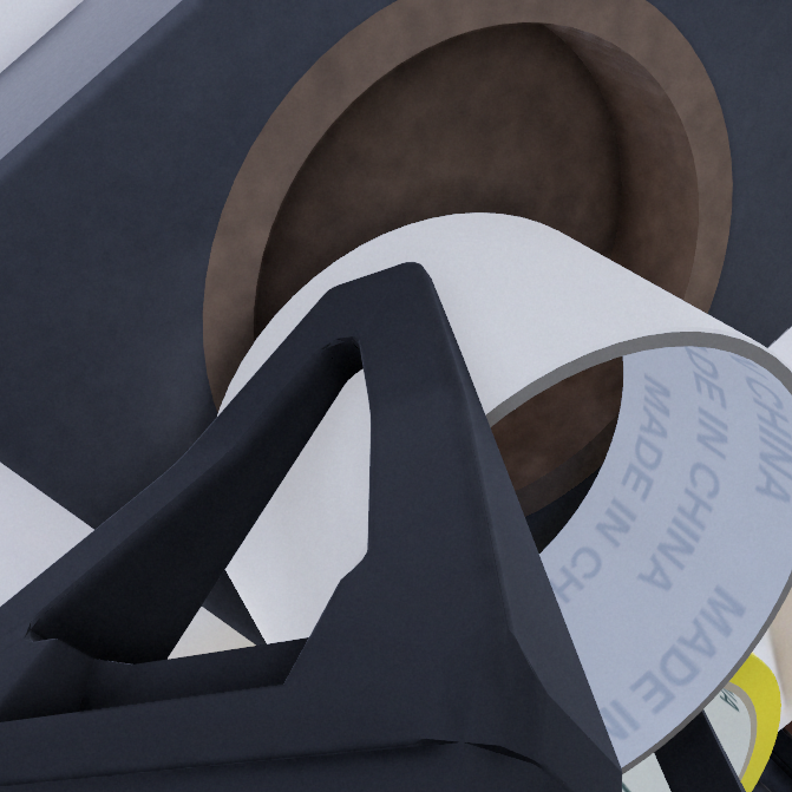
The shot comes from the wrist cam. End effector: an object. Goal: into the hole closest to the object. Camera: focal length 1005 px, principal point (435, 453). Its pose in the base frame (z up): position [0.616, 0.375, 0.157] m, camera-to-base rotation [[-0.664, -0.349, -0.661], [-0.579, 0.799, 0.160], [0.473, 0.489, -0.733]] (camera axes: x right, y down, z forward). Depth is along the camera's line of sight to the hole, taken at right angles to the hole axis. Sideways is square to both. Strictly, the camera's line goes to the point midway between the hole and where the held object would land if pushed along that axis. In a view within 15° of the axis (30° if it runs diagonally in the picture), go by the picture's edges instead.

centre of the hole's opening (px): (497, 295)
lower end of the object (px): (439, 447)
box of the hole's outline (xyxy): [253, 23, 698, 511]
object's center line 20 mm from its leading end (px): (501, 509)
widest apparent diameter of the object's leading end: 485 px
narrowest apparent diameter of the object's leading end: 363 px
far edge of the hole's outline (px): (616, 414)
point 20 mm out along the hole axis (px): (567, 346)
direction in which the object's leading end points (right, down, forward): [-0.47, -0.48, 0.74]
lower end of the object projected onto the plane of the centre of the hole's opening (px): (431, 439)
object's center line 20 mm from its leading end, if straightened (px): (501, 511)
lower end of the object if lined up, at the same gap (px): (507, 302)
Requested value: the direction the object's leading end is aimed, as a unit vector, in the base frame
[-0.01, 0.01, -1.00]
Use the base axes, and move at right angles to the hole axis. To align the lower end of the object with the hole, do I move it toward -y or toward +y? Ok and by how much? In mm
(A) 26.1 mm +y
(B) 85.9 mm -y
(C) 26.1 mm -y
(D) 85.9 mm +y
C
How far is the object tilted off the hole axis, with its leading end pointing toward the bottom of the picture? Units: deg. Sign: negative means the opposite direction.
0
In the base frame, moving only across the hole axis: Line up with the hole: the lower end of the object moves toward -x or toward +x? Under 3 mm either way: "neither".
+x
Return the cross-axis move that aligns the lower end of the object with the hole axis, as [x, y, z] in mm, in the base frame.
[6.5, -26.1, 0.0]
